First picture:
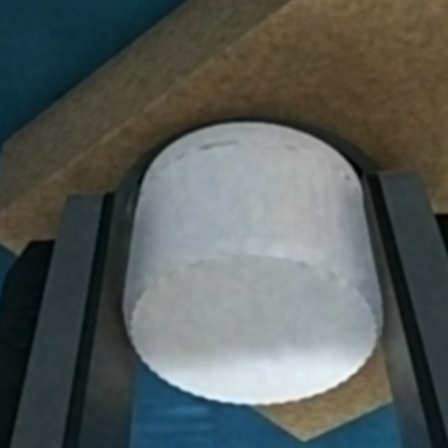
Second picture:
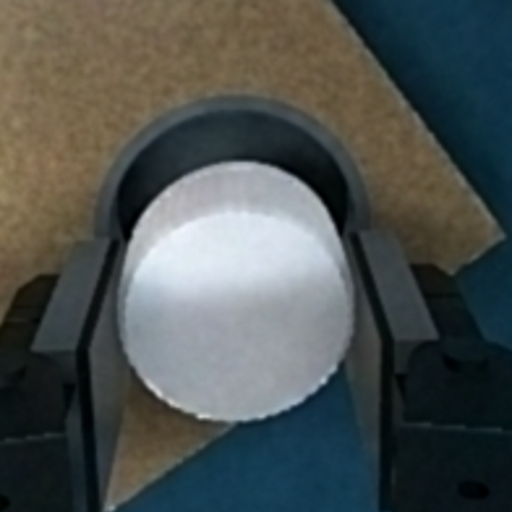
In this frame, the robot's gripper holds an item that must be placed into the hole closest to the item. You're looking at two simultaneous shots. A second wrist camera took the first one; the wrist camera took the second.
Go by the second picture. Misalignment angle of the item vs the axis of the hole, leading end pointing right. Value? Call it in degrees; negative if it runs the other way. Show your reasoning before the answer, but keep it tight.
Leading end at (233, 262)
20 mm back along its center line: (235, 317)
If it were straight, that would be at (233, 318)
The difference has a component of 2.0 px right
At about 7.49 px/mm, that's 2.0 / 7.49 = 0.3 mm
Its back end leans asin(0.3 / 20) = 1° that way, so its leading end points left
=> -1
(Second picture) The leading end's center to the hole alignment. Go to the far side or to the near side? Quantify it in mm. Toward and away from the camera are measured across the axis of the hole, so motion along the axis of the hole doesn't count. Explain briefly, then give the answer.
The second picture: leading end at (233, 262), hole at (232, 229)
The first picture: leading end at (248, 204), hole at (252, 224)
Let g be the gap along the axis, d the offset away from the second picture's camera, and s the offset to the right in the second picture
s ≈ 0.3 mm
In the second picture it looks 5.0 mm out along the axis: 0.34 g + 0.94 d = 5.0
In the first picture it looks -2.7 mm out along the axis: 0.76 g - 0.65 d + 0.01 s = -2.7
Solving: g = 0.8 mm, d = 5.0 mm
=> Near side, 5.0 mm
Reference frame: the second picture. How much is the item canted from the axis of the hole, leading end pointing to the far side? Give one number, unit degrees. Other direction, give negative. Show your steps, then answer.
Leading end at (233, 262)
20 mm back along its center line: (235, 317)
If it were straight, that would be at (233, 318)
The difference has a component of 0.9 px to the near side
At about 6.92 px/mm, that's 0.9 / 6.92 = 0.1 mm
Its back end leans asin(0.1 / 20) = 0° that way
=> 0
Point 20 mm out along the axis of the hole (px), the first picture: (260, 351)
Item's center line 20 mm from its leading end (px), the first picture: (254, 333)
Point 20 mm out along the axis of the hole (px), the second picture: (231, 280)
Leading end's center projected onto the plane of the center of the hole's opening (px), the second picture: (233, 260)
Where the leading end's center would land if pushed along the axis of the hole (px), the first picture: (248, 200)
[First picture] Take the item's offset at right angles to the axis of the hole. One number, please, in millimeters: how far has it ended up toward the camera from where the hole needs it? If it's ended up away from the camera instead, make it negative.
+5.0 mm
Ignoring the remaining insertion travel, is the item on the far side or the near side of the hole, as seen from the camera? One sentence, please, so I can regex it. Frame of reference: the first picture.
It is on the near side.
